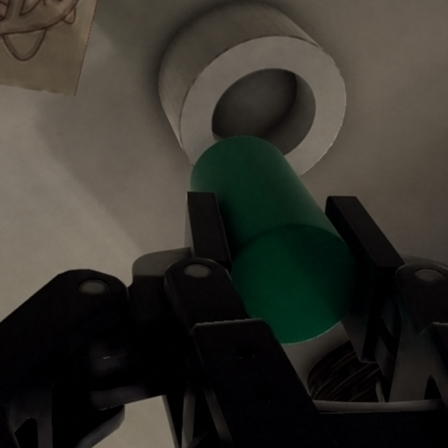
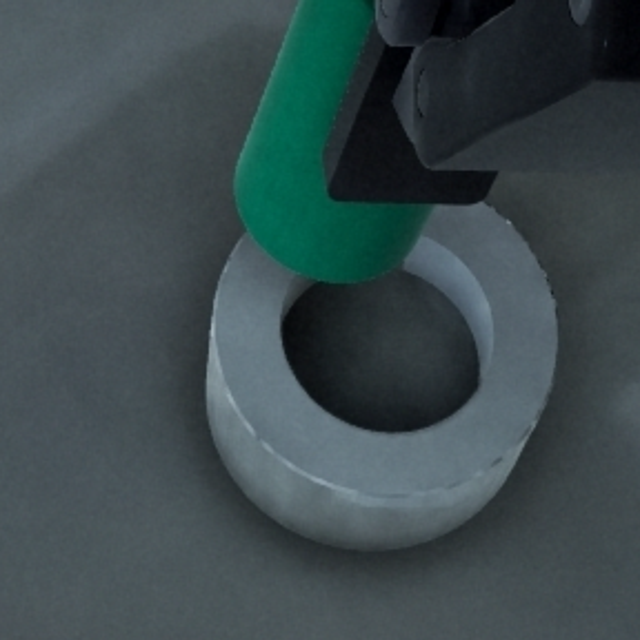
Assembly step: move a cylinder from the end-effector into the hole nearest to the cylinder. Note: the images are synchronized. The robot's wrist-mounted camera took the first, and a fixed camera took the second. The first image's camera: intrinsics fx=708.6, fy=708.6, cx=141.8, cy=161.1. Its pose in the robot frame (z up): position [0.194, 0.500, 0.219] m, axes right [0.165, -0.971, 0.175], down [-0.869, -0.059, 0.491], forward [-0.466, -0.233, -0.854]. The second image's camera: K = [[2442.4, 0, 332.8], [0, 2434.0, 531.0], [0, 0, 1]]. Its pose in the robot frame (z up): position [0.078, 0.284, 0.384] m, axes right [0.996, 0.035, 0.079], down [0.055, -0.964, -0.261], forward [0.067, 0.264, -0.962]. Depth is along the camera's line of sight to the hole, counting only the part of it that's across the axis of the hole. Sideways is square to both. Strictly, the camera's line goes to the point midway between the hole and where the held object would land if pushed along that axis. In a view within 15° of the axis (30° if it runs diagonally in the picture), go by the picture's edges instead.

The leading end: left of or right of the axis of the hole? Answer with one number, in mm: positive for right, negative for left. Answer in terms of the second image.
-13.1
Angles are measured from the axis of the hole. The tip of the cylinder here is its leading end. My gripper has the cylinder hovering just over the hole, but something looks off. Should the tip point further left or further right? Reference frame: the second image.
Further right.
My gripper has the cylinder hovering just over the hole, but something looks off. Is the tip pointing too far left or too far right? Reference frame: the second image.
Too far left.
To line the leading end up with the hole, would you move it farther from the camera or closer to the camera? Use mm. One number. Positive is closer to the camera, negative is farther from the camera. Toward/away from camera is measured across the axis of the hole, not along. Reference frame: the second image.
9.6
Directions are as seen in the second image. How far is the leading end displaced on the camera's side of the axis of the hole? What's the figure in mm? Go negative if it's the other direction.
-9.6
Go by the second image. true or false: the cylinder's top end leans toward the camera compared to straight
false
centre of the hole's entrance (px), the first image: (264, 117)
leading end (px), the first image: (239, 182)
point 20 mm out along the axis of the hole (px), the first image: (286, 148)
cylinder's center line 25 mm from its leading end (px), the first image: (255, 218)
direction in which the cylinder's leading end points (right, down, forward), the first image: [-0.03, -0.35, 0.94]
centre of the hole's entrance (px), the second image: (387, 329)
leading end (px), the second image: (329, 198)
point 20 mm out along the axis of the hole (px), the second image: (401, 282)
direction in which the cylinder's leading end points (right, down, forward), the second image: [-0.22, 0.41, 0.88]
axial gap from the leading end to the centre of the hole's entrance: 21.3 mm
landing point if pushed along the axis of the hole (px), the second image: (318, 252)
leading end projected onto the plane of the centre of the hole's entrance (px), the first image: (219, 146)
